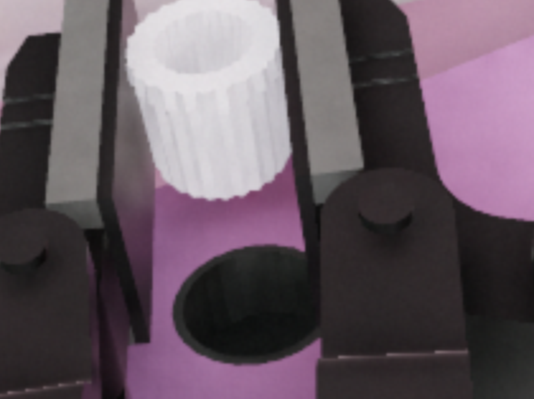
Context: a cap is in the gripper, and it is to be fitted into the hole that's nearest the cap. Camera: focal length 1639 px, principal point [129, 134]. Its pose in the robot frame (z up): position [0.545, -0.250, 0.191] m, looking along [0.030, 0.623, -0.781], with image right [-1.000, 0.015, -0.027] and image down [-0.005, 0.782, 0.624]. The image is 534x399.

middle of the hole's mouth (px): [255, 302]
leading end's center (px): [225, 158]
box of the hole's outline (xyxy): [182, 251, 329, 357]
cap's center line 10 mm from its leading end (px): [212, 92]
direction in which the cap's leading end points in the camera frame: [0.18, 0.74, 0.65]
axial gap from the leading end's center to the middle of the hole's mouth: 15.5 mm
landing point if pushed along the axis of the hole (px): [246, 257]
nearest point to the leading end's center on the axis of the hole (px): [234, 203]

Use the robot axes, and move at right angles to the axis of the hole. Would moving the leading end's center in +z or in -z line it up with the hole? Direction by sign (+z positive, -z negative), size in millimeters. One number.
7.9

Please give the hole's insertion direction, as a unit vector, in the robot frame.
[-0.18, 0.98, 0.00]

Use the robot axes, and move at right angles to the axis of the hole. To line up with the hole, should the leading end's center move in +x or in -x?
-x

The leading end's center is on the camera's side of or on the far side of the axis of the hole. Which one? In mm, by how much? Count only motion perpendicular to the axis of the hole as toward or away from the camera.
7.9 mm to the far side

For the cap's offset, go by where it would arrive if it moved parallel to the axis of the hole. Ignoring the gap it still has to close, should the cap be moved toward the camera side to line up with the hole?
Yes

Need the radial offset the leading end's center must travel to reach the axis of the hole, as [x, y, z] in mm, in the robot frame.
[-0.8, -0.2, 7.9]

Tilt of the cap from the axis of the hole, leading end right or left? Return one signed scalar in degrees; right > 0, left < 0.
-1
